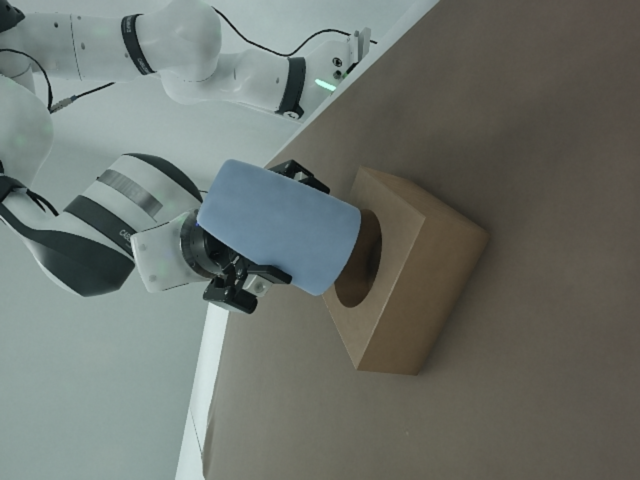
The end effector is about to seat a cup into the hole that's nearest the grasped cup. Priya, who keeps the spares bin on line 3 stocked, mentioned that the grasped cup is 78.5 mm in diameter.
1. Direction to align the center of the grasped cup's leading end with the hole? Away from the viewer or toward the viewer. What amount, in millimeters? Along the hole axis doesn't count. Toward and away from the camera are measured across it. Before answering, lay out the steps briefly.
Leading end at [334, 251], hole at [355, 257]
Gap along the axis ≈ 21.0 mm
Pushed straight in, it lands at [357, 256]
Its miss has a component of 2.0 px toward the viewer
Scale that way ≈ 0.53 px/mm
Offset = 2.0 / 0.53 = 3.8 mm
So: 3.8 mm away
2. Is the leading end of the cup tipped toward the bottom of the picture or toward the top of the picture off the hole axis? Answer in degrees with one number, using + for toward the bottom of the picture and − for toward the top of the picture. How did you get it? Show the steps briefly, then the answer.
Leading end at [334, 251]
50 mm back along its center line: [280, 224]
If it were straight, that would be at [276, 239]
The difference has a component of 15.9 px toward the top of the picture
At about 1.29 px/mm, that's 15.9 / 1.29 = 12.3 mm
Its back end leans asin(12.3 / 50) = 14° that way, so its leading end points toward the bottom of the picture
So: 14
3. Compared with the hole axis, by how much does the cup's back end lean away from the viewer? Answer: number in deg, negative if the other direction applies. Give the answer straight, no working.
5
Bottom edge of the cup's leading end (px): [314, 295]
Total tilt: 15°
